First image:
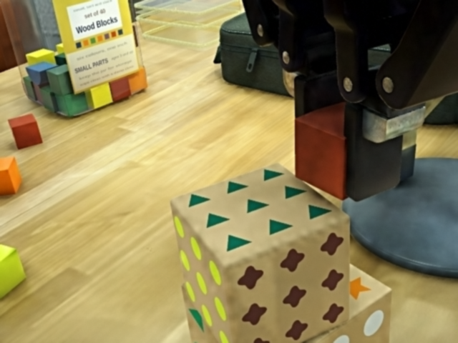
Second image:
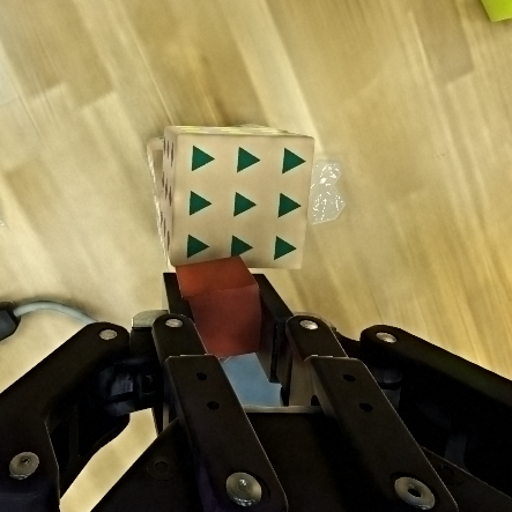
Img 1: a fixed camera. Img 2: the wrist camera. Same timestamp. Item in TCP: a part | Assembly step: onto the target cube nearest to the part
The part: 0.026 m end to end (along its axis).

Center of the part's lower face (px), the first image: (339, 177)
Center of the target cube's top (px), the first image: (255, 205)
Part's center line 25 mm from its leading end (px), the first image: (341, 119)
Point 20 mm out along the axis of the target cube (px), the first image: (251, 161)
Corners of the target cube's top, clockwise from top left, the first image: (168, 197), (278, 160), (351, 214), (224, 264)
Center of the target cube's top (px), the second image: (242, 204)
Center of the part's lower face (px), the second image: (211, 289)
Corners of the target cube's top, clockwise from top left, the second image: (177, 134), (317, 138), (302, 270), (170, 267)
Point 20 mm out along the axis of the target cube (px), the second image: (257, 218)
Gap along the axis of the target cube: 7 mm
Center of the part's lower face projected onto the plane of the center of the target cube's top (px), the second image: (208, 282)
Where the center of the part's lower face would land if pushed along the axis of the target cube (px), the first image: (339, 192)

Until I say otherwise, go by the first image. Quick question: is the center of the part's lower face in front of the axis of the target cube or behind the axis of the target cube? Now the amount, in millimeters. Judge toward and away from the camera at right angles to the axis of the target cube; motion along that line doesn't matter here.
Behind, 7 mm

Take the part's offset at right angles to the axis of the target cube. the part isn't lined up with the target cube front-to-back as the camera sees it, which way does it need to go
forward, toward the camera

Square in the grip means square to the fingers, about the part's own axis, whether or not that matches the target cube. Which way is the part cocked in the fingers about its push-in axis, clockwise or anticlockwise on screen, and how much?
anticlockwise, 11.2°

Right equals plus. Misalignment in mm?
34 mm

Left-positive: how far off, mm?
-34 mm

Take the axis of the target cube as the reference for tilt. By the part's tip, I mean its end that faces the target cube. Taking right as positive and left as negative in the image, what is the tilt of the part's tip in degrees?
-1.9°

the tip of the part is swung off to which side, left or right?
left

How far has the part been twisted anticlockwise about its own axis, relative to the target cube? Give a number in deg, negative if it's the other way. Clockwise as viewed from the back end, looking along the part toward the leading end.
12.0

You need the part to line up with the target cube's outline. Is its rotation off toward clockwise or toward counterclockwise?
It's off toward counterclockwise.

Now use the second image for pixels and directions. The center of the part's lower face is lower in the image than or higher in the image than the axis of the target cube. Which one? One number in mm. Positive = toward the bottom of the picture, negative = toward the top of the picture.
32

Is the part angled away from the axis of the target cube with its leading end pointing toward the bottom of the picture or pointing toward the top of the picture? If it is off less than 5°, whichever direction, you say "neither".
neither

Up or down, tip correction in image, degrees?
Down 1.7°

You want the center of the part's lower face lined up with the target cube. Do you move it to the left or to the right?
Right

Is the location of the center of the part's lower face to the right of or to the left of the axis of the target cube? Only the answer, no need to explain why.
Left
